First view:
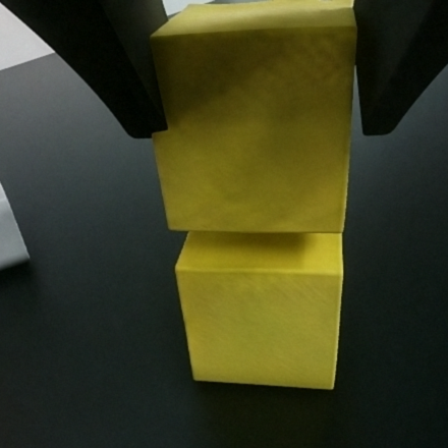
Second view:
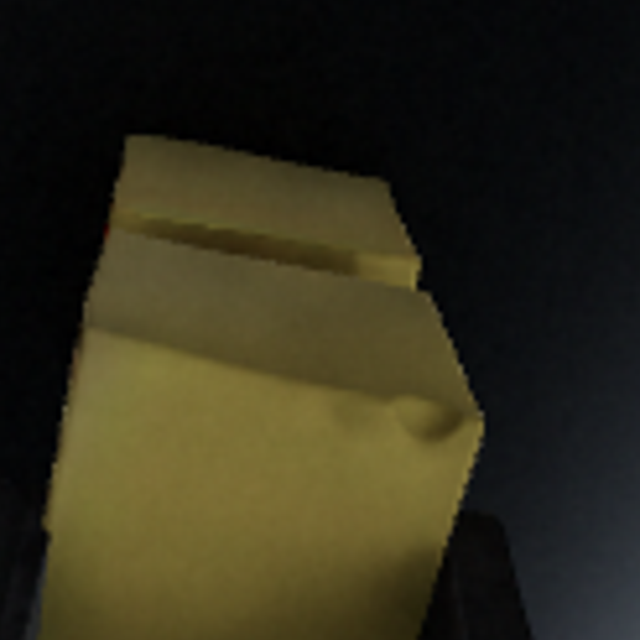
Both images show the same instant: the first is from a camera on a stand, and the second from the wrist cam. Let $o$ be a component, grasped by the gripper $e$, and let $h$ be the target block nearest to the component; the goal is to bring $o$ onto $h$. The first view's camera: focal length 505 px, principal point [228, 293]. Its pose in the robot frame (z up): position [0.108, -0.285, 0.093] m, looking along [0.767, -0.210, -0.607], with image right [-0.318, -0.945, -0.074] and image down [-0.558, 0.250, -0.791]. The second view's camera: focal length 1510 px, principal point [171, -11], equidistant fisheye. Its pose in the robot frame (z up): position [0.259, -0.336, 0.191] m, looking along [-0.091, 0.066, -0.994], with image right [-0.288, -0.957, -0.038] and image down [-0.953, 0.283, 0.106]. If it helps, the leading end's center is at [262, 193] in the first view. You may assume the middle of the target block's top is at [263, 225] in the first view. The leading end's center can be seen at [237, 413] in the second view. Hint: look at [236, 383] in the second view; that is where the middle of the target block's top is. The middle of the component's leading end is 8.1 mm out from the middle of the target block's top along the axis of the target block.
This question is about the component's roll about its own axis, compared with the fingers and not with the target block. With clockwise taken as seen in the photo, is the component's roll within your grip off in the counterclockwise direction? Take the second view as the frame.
No
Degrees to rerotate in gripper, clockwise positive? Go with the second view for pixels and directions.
-7°
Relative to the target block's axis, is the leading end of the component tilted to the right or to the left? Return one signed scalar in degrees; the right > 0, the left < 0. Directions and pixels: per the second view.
0
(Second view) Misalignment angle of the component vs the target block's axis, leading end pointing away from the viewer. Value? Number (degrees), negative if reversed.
0
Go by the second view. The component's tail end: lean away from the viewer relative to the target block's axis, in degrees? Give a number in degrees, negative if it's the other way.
0
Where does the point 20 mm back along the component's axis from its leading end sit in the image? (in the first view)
[259, 97]
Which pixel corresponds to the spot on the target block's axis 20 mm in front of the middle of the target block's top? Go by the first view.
[260, 139]
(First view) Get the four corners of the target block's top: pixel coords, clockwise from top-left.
[204, 190], [340, 191], [342, 271], [171, 266]
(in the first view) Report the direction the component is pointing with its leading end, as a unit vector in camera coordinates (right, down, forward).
[0.07, 0.80, 0.60]
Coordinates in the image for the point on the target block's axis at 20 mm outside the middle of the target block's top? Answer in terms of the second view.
[237, 456]
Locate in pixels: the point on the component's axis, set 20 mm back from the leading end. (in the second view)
[238, 493]
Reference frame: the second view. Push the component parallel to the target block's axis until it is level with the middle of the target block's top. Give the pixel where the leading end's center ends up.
[237, 385]
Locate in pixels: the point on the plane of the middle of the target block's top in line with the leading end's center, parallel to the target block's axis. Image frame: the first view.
[264, 226]
